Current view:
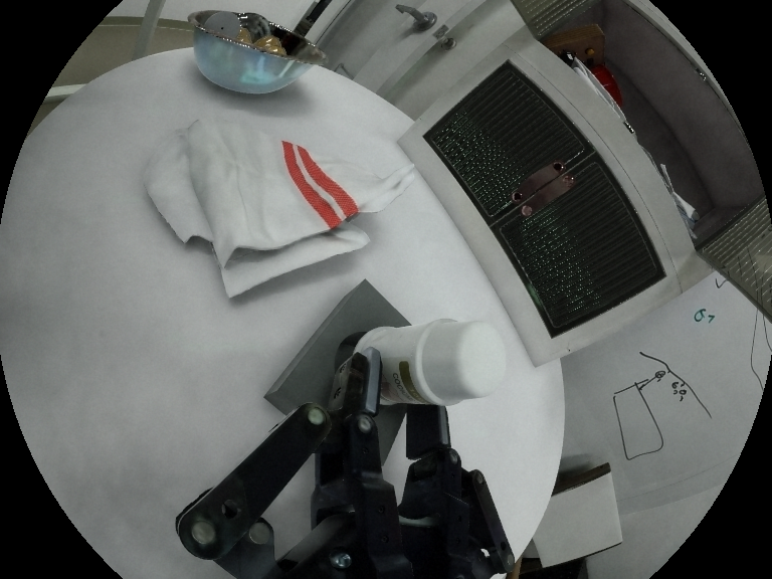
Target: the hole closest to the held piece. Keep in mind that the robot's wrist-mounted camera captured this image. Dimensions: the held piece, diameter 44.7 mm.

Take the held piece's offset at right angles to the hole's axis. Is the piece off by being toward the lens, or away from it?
Away from the lens, 3.5 mm.
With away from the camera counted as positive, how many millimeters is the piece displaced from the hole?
3.5 mm
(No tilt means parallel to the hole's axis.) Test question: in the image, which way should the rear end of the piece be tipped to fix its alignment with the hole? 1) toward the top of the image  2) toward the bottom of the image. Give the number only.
1
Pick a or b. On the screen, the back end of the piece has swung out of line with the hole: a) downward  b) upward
a
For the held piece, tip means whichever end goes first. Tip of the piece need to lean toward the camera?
Yes
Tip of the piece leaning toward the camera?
No
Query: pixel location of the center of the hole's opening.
[371, 370]
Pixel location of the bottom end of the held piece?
[386, 365]
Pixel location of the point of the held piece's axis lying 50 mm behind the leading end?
[449, 360]
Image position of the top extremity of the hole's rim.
[356, 332]
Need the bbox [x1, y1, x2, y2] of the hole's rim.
[334, 331, 402, 411]
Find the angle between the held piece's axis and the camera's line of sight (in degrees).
32°
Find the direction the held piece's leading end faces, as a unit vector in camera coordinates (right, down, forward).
[-0.53, 0.27, 0.81]
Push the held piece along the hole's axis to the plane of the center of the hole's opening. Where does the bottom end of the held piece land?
[376, 369]
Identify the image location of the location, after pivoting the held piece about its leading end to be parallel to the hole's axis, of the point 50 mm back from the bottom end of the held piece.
[455, 335]
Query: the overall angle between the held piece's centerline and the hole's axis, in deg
15°
